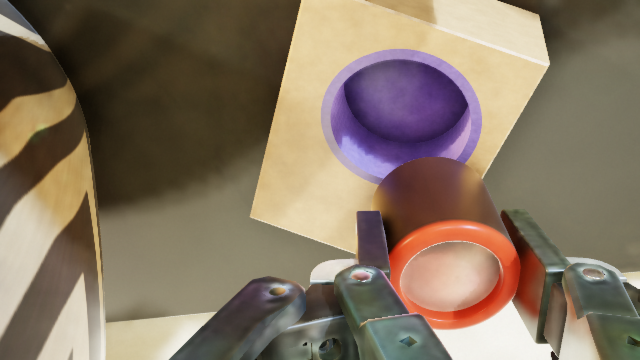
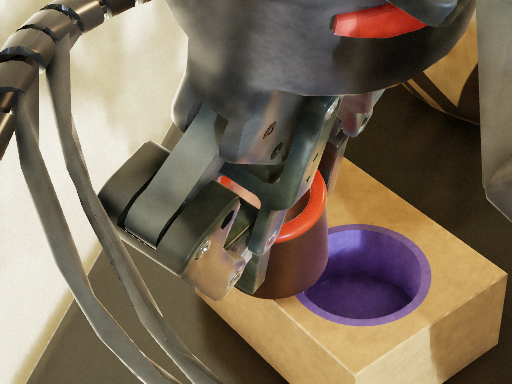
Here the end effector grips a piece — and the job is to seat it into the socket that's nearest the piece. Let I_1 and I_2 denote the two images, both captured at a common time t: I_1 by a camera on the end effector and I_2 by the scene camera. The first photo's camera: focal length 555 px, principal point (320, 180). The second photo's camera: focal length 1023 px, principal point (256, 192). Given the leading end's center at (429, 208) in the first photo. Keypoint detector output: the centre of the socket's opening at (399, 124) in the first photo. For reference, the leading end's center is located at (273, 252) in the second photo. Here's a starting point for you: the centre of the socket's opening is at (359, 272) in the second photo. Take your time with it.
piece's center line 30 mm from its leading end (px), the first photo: (444, 267)
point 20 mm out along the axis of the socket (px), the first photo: (391, 161)
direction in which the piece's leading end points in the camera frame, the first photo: [0.03, -0.51, 0.86]
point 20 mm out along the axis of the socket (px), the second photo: (359, 230)
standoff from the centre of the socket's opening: 5.0 mm
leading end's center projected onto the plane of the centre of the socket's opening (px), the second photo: (273, 262)
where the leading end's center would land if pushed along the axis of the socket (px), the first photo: (430, 198)
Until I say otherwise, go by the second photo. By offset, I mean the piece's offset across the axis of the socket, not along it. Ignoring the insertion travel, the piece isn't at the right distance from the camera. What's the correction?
Bring it closer to the camera.
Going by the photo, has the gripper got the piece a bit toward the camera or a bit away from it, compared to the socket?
A bit away from the camera, 5.8 mm.
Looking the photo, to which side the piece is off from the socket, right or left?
Left
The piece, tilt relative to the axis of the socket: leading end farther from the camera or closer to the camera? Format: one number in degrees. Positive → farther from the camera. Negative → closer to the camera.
12.9
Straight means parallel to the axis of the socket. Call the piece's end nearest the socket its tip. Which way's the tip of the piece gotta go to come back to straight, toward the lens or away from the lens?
Toward
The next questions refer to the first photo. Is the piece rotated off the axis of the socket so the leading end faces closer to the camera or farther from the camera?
farther
